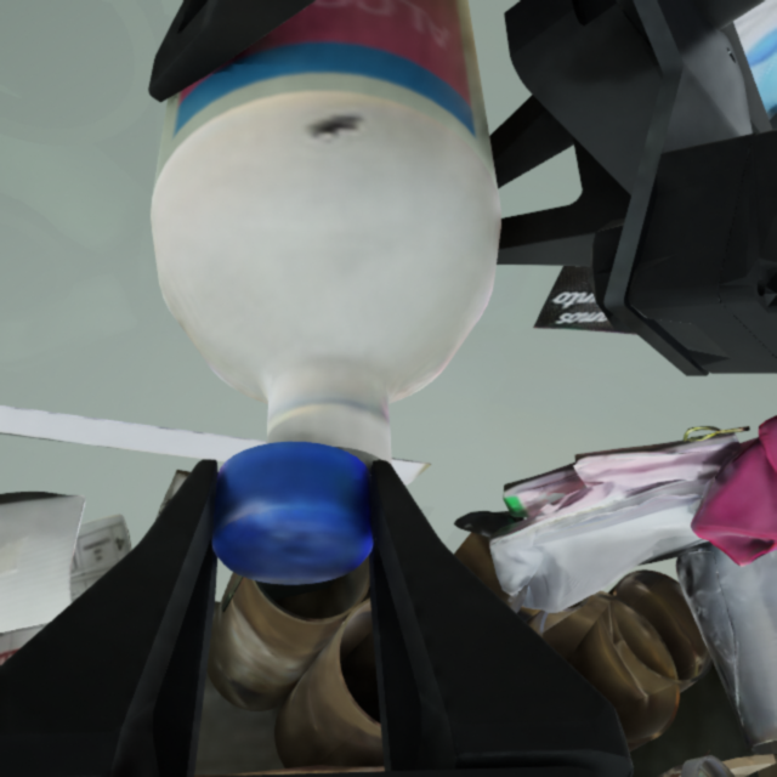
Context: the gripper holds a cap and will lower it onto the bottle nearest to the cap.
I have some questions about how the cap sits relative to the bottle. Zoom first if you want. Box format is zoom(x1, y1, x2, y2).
zoom(100, 290, 480, 670)
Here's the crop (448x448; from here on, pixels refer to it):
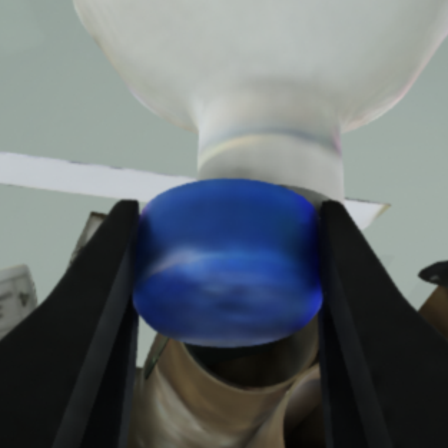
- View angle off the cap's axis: 61°
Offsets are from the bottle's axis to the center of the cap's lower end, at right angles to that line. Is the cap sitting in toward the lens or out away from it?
in
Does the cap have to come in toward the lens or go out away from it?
out
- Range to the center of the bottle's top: 17.1 cm
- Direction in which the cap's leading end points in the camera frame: [-0.04, -0.82, 0.57]
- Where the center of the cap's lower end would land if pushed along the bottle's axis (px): [230, 213]
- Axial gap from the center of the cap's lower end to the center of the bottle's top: 2.1 mm
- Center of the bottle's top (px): [270, 223]
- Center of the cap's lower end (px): [230, 224]
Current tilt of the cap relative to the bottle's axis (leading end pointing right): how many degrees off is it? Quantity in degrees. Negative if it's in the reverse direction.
0
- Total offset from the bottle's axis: 7.2 mm
